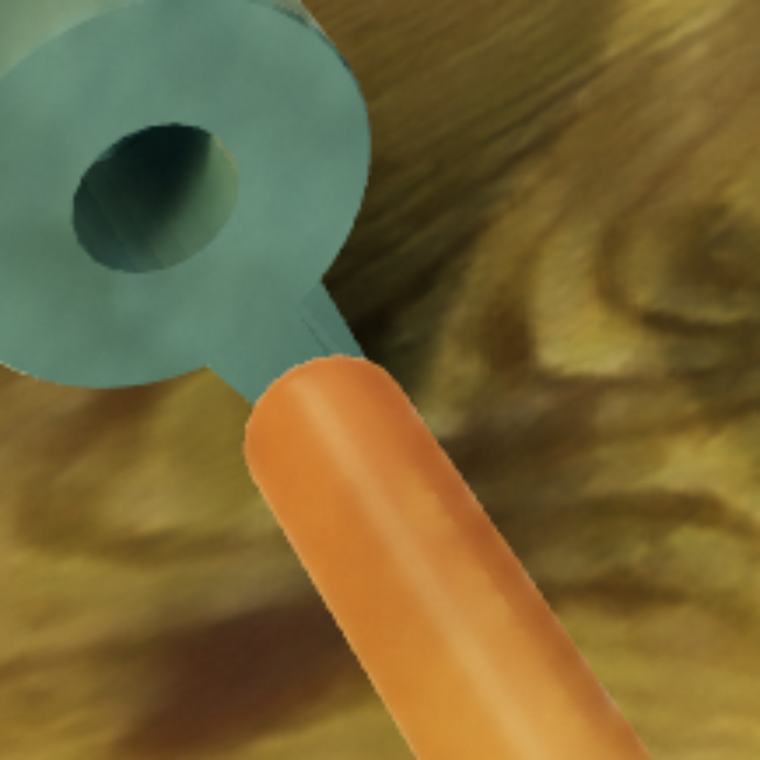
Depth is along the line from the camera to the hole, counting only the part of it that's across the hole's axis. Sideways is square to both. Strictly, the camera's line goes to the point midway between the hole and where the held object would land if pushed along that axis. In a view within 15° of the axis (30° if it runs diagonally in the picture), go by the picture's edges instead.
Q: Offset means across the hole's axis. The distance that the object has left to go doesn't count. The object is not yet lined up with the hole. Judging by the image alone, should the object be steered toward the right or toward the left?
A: Toward the left
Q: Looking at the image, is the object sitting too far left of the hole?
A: No
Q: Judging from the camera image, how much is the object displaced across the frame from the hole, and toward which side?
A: 2 mm toward the right
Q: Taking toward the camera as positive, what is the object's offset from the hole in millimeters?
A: 3 mm
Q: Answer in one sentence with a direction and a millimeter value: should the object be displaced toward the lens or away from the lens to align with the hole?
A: It should be displaced 3 mm away from the lens.
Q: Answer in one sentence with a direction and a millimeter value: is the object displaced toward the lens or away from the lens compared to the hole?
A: It is displaced 3 mm toward the lens.
